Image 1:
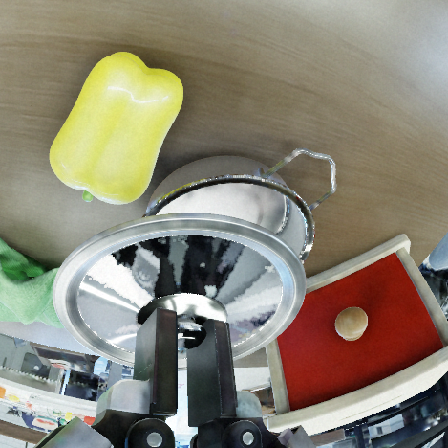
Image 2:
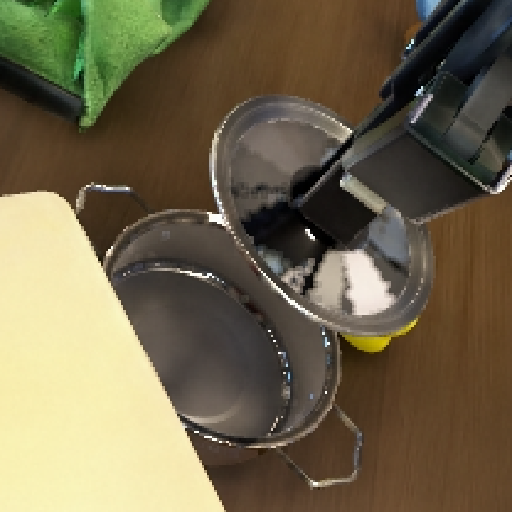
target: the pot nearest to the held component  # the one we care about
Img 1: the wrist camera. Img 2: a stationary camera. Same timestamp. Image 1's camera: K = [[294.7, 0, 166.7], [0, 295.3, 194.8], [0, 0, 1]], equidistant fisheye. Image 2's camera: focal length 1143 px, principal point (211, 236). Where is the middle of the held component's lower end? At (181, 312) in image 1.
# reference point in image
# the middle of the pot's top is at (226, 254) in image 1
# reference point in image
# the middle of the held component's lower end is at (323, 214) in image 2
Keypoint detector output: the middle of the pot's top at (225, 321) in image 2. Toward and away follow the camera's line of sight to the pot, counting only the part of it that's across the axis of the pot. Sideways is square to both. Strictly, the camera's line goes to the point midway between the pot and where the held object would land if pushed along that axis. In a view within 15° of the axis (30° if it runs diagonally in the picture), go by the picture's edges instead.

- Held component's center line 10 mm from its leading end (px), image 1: (182, 334)
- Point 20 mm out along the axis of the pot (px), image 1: (230, 285)
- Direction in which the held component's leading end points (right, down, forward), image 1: [-0.02, -0.53, 0.85]
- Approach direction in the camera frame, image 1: [0.03, -0.61, 0.80]
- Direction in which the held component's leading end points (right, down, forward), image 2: [-0.54, 0.48, 0.69]
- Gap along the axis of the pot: 44 mm
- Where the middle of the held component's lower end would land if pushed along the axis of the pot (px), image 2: (262, 279)
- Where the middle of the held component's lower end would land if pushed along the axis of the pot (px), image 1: (180, 233)
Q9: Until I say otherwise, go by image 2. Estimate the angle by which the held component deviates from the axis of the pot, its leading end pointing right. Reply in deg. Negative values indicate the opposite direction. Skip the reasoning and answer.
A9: -6
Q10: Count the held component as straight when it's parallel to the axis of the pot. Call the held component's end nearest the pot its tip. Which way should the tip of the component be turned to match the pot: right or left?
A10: Right
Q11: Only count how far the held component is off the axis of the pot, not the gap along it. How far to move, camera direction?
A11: 29 mm toward the camera.
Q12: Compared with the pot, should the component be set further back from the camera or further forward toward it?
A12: Further forward
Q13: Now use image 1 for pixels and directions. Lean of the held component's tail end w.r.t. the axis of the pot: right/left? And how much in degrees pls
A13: Right, 3°
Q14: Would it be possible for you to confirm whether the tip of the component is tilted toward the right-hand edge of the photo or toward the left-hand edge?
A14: It is tilted toward the left-hand edge.
